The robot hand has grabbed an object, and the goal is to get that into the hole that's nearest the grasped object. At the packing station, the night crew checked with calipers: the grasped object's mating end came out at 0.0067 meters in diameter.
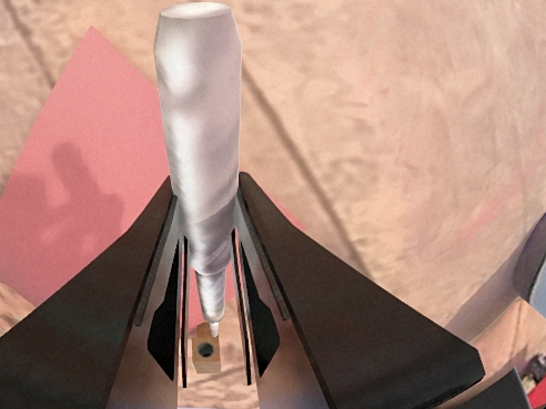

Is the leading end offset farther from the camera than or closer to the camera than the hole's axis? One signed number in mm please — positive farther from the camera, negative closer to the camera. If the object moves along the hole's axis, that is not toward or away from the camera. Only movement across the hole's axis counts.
7.1
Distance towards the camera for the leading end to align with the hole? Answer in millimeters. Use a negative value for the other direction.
7.1
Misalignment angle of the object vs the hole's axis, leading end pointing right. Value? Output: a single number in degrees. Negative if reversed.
-0.1
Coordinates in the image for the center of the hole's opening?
[205, 349]
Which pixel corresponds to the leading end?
[214, 333]
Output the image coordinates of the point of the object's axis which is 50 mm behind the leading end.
[212, 302]
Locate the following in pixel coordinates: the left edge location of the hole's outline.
[197, 350]
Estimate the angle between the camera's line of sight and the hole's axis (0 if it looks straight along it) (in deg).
14.5°
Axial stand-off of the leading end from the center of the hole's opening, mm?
Unclear from nearly end-on: probably 0 to 19 mm. A look from the side would help.
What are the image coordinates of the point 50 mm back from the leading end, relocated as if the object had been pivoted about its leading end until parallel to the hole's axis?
[212, 303]
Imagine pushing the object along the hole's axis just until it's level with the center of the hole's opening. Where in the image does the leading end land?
[214, 338]
